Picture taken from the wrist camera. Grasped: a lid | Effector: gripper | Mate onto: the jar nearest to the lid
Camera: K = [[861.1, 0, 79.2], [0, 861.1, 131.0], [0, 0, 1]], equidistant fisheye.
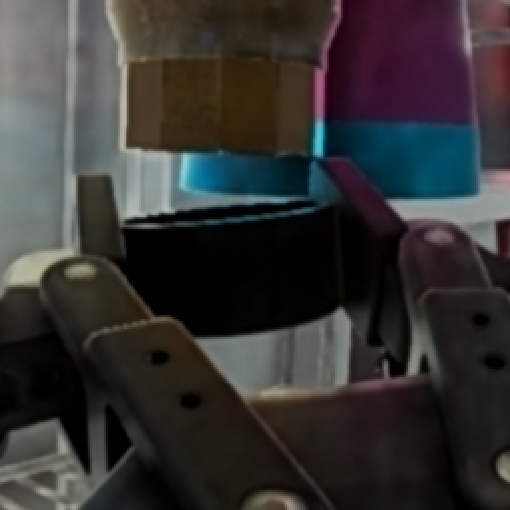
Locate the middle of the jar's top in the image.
[221, 154]
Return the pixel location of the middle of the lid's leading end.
[222, 212]
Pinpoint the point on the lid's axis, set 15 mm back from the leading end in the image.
[228, 291]
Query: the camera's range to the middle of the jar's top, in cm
16.1 cm
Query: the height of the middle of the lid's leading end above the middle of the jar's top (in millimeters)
11.0 mm
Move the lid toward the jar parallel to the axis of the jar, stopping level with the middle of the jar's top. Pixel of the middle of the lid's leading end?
[224, 154]
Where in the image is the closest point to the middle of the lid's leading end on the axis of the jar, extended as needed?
[219, 213]
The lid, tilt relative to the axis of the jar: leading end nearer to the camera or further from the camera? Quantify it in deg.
further, 0.2°
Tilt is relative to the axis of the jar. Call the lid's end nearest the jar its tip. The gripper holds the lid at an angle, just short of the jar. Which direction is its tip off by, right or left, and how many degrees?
Left, 7.4 degrees
